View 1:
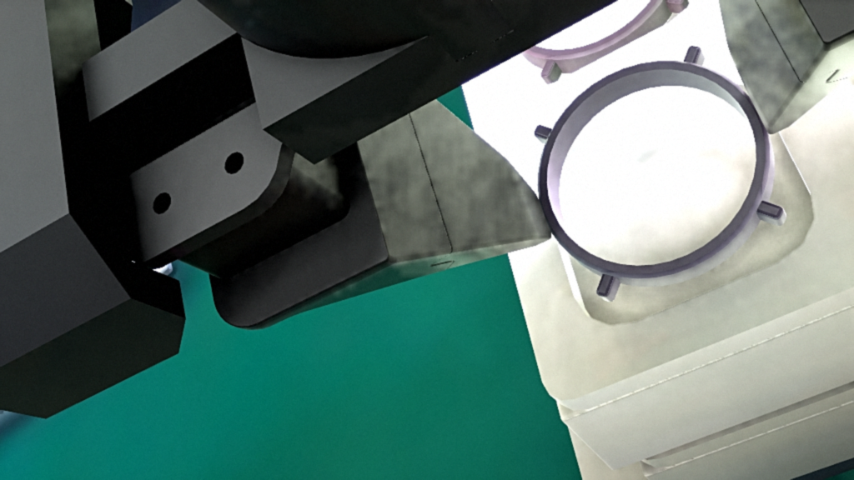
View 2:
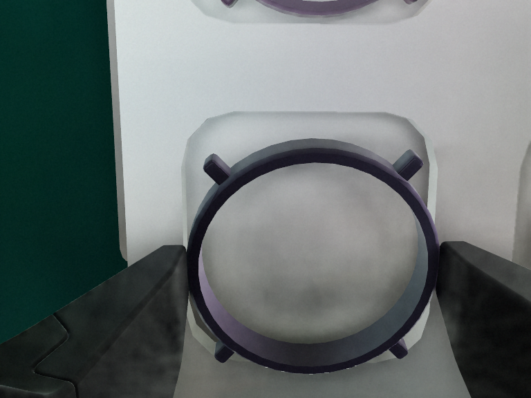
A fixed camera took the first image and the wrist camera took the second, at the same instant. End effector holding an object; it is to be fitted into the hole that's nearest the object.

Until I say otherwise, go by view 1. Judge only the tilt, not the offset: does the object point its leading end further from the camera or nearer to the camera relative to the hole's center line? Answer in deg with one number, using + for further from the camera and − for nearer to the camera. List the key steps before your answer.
If it were straight, the object would be seen about 37° from end-on
It's seen about 26° from end-on
Its back end leans 37 - 26 = 11° nearer to the camera, so its leading end points further from the camera
Final answer: +11
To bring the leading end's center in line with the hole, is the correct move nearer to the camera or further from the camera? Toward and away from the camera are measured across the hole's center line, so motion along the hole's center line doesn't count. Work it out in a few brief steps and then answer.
View 1: leading end at (656, 178), hole at (664, 189)
View 2: leading end at (309, 253), hole at (308, 240)
Let g be the gap along the axis, d the offset away from view 1's camera, and s the offset to the right in view 1
s ≈ -0.2 mm
In view 1 it looks 2.8 mm out along the axis: 0.59 g + 0.8 d = 2.8
In view 2 it looks 2.4 mm out along the axis: 0.26 g - 0.96 d + 0.08 s = 2.4
Solving: g = 6.0 mm, d = -0.9 mm
Final answer: Further
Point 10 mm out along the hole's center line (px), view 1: (648, 164)
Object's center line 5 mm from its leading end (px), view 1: (649, 169)
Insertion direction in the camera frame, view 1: [0.50, 0.46, 0.73]
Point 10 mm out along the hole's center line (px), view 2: (311, 253)
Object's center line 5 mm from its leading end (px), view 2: (312, 265)
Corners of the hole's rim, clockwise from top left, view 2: (179, 109), (442, 111), (427, 364), (184, 361)
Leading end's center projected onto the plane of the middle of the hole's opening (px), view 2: (308, 244)
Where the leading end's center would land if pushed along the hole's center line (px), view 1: (665, 193)
